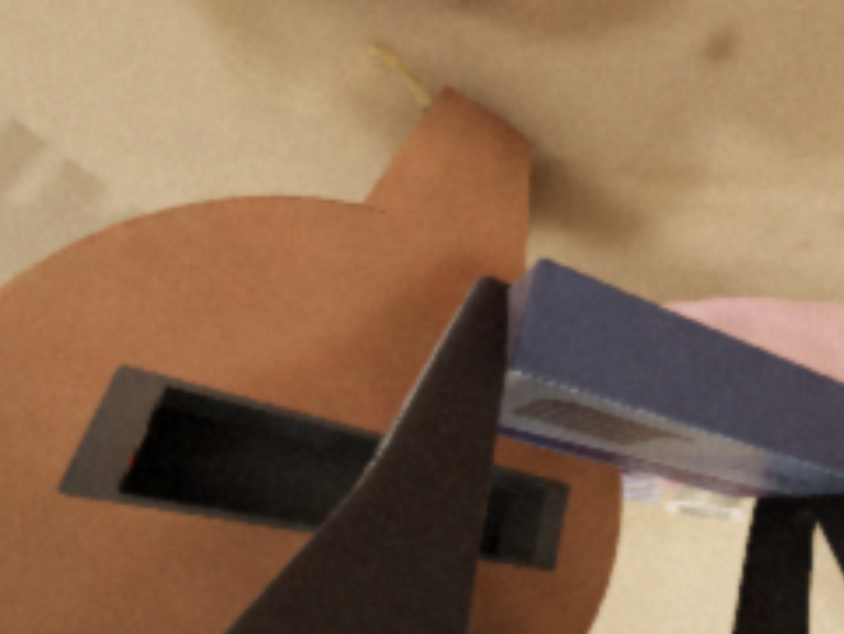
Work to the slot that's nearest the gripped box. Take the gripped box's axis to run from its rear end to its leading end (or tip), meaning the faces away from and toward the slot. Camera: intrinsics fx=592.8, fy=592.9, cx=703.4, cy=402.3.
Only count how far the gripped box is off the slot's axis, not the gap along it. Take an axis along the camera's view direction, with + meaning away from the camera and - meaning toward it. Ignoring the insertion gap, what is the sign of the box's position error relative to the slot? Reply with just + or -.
+
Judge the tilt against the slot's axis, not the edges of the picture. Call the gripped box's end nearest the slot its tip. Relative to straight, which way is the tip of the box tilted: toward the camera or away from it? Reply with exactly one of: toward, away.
away
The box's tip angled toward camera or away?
away
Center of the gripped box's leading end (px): (612, 427)
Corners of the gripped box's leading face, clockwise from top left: (458, 337), (746, 432), (737, 500), (432, 420)
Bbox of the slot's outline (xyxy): [115, 384, 547, 561]
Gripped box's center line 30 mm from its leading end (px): (709, 391)
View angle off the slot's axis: 16 degrees
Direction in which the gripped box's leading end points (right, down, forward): [-0.53, 0.18, 0.83]
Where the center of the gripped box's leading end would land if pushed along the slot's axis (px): (553, 442)
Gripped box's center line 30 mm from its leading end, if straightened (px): (747, 392)
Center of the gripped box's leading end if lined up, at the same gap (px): (425, 475)
